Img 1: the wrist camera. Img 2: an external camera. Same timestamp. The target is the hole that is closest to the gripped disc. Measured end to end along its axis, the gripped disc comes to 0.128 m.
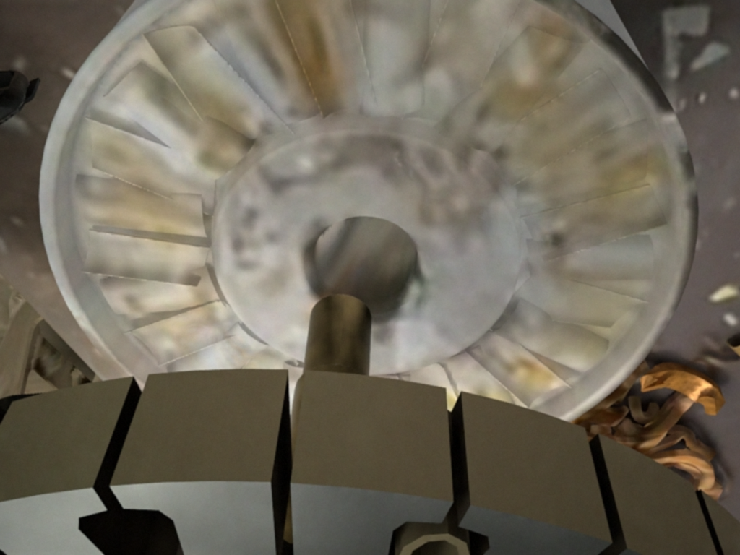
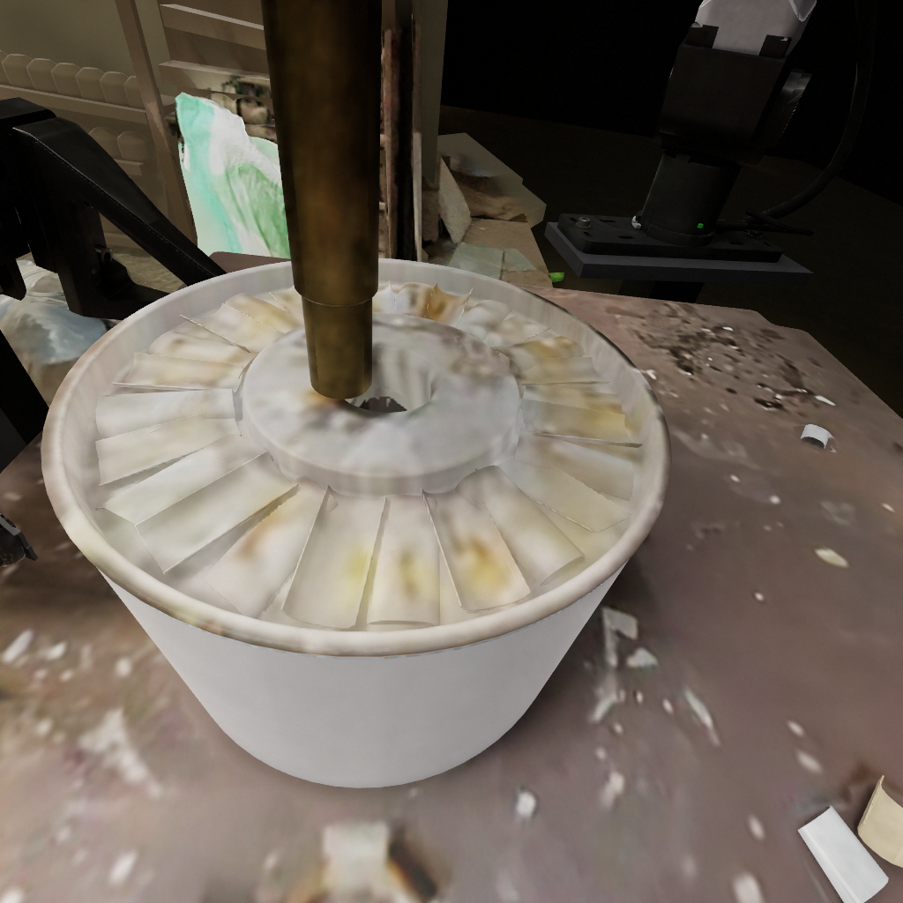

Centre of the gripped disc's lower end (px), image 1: (341,317)
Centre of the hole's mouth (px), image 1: (365,267)
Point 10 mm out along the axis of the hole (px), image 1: (362,298)
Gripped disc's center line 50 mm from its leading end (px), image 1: (323,517)
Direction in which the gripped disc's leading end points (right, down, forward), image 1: [0.03, -0.62, 0.78]
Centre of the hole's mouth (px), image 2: (387,377)
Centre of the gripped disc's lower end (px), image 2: (341,381)
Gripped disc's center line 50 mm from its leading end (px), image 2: (327,100)
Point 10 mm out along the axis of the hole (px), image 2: (387,340)
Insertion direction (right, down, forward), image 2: [-0.11, 0.72, 0.69]
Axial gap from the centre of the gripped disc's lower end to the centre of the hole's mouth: 3.3 mm
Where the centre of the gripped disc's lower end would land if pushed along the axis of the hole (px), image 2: (342,393)
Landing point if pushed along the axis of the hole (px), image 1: (342,307)
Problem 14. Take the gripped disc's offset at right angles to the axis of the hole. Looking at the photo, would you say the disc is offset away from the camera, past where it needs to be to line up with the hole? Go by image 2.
No
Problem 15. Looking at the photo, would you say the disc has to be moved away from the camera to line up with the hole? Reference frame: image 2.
Yes
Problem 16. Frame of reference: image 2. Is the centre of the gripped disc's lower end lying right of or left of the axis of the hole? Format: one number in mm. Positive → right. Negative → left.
-10.3
